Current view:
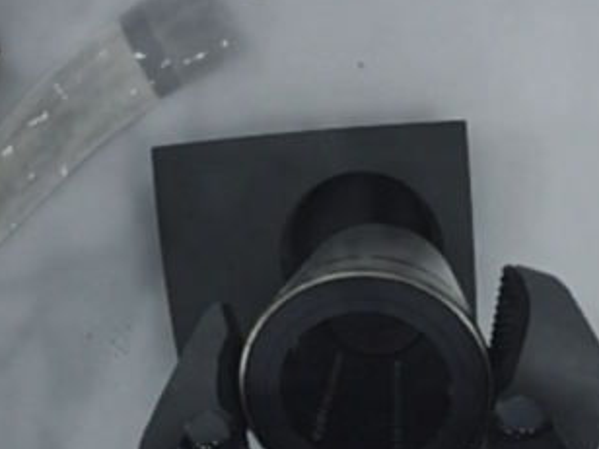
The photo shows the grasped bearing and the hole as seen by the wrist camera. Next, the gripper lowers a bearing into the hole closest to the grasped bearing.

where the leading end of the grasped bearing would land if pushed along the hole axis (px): (375, 293)
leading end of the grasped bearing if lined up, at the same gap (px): (362, 261)
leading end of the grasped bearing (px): (377, 302)
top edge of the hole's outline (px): (361, 171)
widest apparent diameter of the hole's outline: 165 px
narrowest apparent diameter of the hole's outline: 162 px
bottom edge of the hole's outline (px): (362, 334)
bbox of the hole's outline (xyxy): [279, 171, 444, 334]
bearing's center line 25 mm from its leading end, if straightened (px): (380, 325)
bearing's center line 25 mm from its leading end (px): (373, 326)
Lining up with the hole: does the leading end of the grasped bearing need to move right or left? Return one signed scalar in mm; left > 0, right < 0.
5
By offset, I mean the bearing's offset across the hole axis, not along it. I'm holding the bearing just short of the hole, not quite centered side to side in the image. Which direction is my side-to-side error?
Rightward.
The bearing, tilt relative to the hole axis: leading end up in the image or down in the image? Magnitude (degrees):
1° up
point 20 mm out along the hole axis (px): (362, 265)
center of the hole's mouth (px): (361, 254)
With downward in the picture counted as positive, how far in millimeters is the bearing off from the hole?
+14 mm
